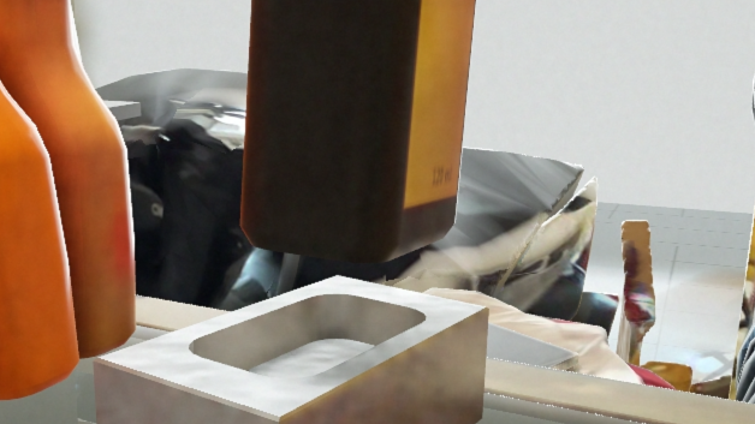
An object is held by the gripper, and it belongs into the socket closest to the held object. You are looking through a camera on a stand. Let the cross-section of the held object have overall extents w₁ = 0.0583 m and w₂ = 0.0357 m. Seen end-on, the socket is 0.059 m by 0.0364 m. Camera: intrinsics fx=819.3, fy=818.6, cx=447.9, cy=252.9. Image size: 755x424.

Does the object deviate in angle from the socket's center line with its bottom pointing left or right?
left
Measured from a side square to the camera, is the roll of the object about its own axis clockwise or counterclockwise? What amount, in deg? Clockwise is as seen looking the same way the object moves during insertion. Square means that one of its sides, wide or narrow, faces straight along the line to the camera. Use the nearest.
22° clockwise
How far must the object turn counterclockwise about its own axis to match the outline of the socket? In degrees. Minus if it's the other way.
-13
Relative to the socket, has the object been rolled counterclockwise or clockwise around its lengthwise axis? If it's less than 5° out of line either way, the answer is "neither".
counterclockwise
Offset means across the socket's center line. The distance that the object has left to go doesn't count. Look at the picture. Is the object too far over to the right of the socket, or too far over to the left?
right
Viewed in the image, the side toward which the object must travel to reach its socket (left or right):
Left
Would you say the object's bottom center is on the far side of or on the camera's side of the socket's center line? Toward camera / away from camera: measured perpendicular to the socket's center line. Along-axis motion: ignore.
camera's side
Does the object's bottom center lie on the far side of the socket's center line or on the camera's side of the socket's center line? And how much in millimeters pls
5.0 mm to the camera's side
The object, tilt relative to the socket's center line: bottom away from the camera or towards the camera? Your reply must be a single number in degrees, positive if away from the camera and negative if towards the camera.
-4
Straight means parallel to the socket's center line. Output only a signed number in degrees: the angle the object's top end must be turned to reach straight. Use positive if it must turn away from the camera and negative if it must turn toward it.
-4
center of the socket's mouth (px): [315, 329]
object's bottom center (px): [356, 239]
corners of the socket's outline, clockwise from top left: [169, 348], [330, 289], [440, 314], [295, 385]
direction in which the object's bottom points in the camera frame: [-0.09, 0.98, 0.17]
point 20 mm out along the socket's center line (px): [316, 250]
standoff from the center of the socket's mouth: 24.1 mm
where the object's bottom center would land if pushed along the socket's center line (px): [354, 336]
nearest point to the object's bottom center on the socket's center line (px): [316, 234]
